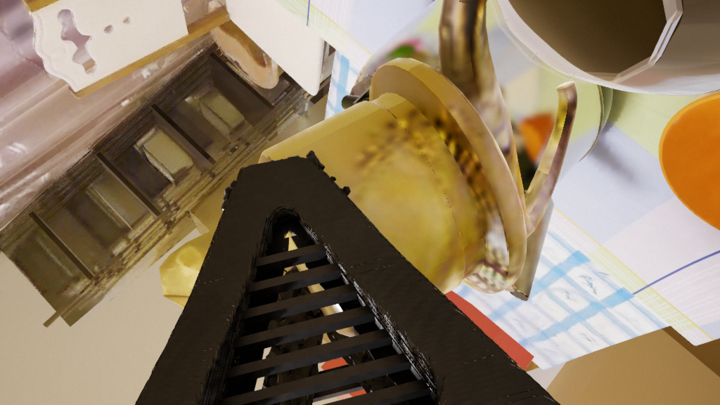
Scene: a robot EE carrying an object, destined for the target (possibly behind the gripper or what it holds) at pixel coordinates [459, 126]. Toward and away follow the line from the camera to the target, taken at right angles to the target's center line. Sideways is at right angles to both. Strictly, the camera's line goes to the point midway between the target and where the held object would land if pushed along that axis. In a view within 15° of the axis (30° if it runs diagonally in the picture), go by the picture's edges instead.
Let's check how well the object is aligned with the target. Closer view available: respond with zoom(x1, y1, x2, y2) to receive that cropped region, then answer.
zoom(270, 0, 660, 390)
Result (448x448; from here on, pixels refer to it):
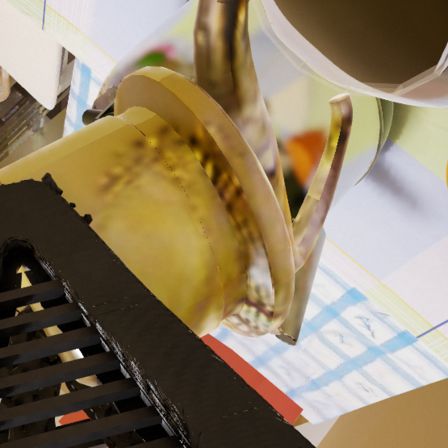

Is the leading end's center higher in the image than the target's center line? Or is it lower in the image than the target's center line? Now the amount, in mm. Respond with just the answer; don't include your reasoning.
6.8 mm lower

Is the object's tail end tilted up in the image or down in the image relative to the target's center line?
Up

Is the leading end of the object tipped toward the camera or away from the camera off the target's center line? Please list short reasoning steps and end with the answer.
If it were straight, the object would be seen about 61° from end-on
It's seen about 68° from end-on
Its tail end leans 68 - 61 = 7° away from the camera, so its leading end points toward the camera
So: Toward
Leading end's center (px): (207, 198)
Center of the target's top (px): (218, 145)
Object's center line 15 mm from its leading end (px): (149, 227)
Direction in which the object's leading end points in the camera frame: [0.87, -0.44, 0.22]
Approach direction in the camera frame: [0.68, -0.65, 0.35]
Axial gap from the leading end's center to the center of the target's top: 11.2 mm
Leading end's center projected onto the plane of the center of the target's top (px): (237, 167)
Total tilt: 18°
